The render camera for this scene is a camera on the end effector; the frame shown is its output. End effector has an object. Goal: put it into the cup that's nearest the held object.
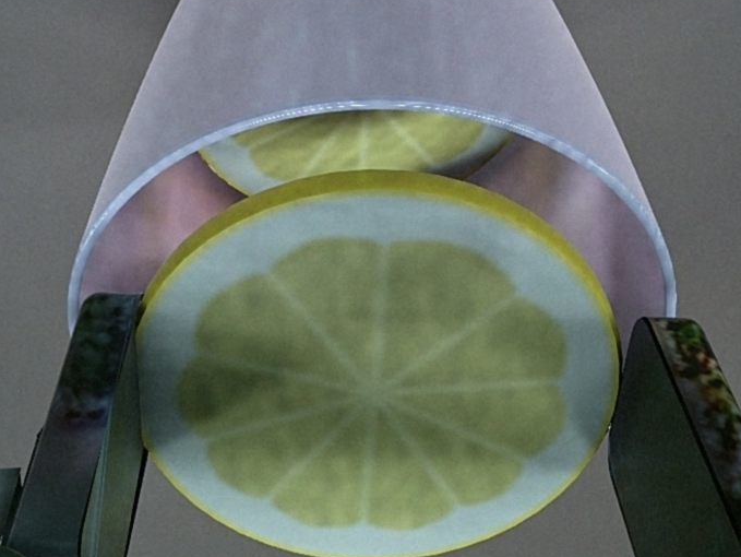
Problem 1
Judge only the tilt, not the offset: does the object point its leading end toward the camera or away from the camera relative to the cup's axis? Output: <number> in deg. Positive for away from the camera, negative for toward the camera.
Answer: 9
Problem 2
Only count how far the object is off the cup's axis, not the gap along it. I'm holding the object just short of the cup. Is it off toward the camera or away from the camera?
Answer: It's off toward the camera.
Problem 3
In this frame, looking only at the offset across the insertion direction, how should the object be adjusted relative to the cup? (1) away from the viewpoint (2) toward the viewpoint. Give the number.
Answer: 1
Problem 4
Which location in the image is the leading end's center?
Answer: (373, 373)
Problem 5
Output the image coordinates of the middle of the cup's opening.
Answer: (372, 339)
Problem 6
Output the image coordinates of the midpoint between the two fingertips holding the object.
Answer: (373, 339)
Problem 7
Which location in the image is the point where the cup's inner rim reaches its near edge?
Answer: (366, 109)
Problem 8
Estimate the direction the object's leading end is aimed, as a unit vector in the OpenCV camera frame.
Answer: [-0.01, -0.50, 0.87]
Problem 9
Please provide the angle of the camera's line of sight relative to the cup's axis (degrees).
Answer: 49°
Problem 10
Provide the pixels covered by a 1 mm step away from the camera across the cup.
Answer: 5.3
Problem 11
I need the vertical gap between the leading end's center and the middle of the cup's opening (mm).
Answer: 6.4 mm
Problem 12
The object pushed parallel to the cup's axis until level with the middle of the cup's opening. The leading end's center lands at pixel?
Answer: (372, 332)
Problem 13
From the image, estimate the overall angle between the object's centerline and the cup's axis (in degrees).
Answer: 9°
